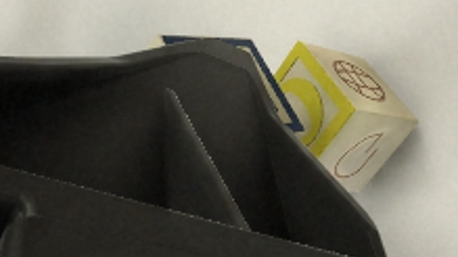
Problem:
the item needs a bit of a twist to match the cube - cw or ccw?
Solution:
ccw
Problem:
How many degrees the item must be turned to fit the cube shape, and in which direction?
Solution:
12° counterclockwise
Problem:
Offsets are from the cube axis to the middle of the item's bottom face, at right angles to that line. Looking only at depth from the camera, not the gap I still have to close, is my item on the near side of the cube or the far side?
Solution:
It's on the near side.
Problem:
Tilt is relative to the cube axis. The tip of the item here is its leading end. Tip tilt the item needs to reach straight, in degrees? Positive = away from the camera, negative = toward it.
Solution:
-5°
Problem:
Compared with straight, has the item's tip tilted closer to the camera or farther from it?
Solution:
Farther from the camera.
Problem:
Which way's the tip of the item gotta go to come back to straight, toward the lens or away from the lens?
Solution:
Toward
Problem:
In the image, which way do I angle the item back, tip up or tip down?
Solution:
Tip down
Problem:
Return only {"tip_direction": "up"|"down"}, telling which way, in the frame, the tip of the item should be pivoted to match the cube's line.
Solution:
{"tip_direction": "down"}
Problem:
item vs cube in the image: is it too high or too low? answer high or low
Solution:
low
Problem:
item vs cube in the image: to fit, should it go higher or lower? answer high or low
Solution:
high
